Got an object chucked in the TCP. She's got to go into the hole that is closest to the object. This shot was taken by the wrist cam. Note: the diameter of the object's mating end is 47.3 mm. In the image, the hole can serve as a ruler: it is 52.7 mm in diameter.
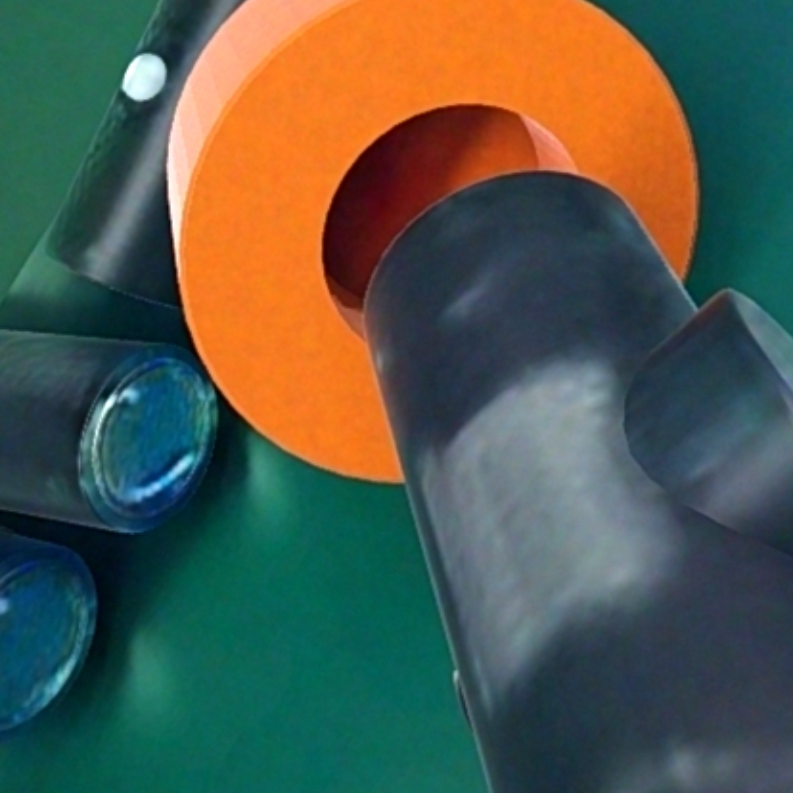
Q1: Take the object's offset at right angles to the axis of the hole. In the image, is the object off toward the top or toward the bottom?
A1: Top
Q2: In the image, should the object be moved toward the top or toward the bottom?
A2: Bottom
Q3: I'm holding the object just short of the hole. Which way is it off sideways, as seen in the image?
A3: Left.
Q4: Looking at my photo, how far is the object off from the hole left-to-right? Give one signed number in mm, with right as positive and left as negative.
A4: -2.3 mm
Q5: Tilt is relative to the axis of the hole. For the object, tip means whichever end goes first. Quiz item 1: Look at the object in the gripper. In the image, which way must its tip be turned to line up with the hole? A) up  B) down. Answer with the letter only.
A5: B
